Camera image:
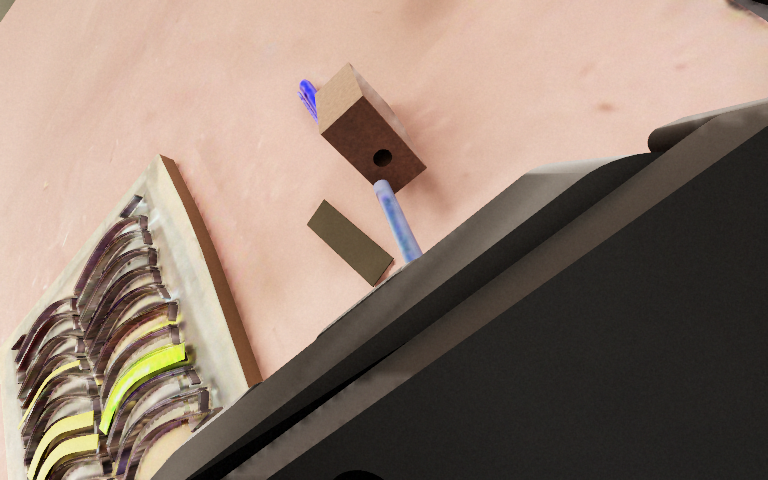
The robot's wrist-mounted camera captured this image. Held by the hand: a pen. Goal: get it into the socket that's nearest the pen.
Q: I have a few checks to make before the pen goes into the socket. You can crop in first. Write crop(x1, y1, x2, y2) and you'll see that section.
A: crop(320, 130, 450, 260)
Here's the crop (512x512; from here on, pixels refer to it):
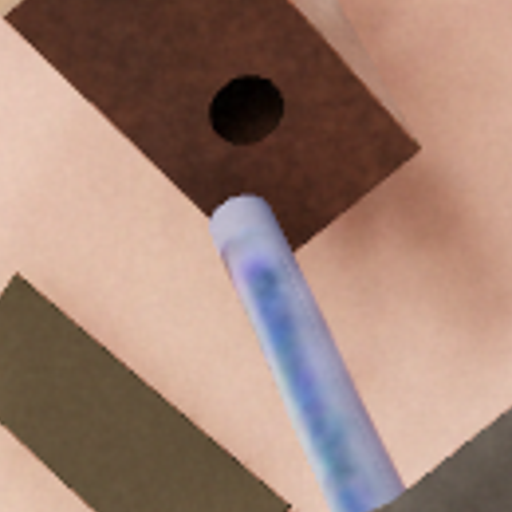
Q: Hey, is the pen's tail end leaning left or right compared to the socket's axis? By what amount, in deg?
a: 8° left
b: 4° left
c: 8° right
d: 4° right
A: d
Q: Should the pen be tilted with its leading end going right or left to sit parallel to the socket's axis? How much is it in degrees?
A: 4° right
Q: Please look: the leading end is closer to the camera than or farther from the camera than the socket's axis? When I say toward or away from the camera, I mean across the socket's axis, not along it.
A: farther
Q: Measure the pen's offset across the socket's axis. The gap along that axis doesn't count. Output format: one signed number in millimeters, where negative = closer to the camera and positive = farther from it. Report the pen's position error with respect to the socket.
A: 10
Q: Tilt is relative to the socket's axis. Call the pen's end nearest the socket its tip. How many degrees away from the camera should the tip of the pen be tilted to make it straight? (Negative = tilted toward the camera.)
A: 11°
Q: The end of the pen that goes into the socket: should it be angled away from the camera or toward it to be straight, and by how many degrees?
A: Away from the camera, 11°
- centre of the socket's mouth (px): (246,110)
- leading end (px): (240,222)
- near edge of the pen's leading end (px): (231,198)
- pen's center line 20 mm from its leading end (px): (295,338)
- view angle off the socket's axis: 27°
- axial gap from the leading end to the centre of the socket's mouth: 5 mm
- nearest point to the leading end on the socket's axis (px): (255,132)
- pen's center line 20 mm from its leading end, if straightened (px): (272,317)
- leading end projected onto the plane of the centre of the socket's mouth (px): (232,200)
